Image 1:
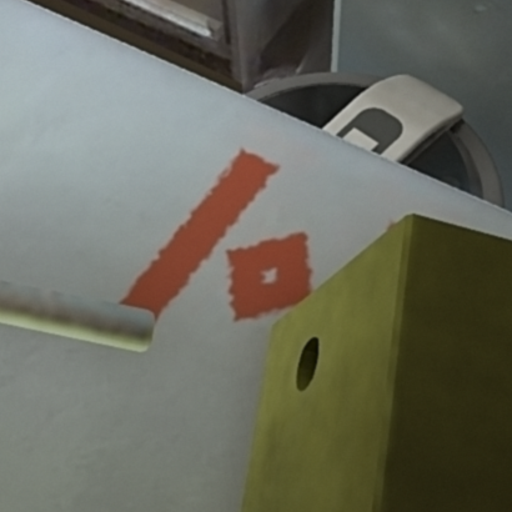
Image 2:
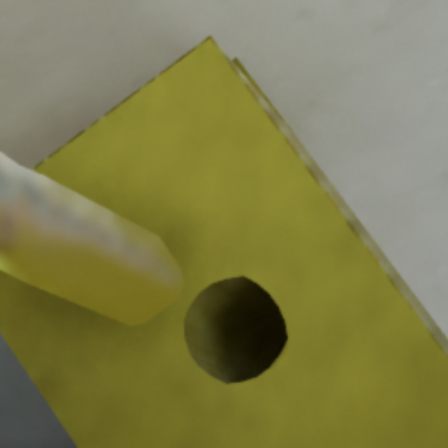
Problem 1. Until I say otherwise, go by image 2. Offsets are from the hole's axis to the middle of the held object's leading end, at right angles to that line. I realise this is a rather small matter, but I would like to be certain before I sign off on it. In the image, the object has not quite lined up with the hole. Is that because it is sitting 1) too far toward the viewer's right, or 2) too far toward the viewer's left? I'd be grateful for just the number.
2
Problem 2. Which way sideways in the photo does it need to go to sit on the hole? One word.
right
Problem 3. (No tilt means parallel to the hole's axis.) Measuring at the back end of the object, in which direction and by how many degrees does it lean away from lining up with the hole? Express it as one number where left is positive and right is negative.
+5°
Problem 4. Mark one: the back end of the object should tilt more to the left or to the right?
right
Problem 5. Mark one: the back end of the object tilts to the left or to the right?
left
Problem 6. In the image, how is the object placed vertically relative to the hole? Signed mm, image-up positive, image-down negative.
+1.0 mm
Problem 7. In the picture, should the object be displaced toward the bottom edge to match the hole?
Yes
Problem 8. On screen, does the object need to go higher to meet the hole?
No
